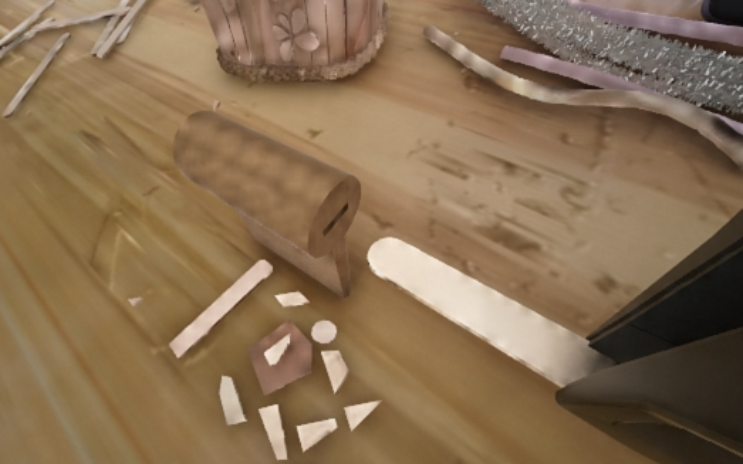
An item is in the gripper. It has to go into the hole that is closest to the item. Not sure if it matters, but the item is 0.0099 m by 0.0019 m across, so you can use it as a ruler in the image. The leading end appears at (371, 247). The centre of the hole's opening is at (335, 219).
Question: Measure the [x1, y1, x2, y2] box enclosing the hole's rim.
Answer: [322, 202, 348, 237]
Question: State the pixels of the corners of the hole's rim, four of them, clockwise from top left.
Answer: (347, 202), (348, 208), (324, 237), (322, 231)
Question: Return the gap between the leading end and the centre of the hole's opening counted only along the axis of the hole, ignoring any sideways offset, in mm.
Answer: 12.8
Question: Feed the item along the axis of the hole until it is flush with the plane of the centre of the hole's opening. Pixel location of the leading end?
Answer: (328, 223)
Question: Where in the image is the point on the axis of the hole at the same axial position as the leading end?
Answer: (378, 242)
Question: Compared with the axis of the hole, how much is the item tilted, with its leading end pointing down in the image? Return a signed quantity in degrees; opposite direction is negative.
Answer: -1
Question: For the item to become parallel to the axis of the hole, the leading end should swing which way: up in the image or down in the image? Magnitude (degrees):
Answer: 1 deg down
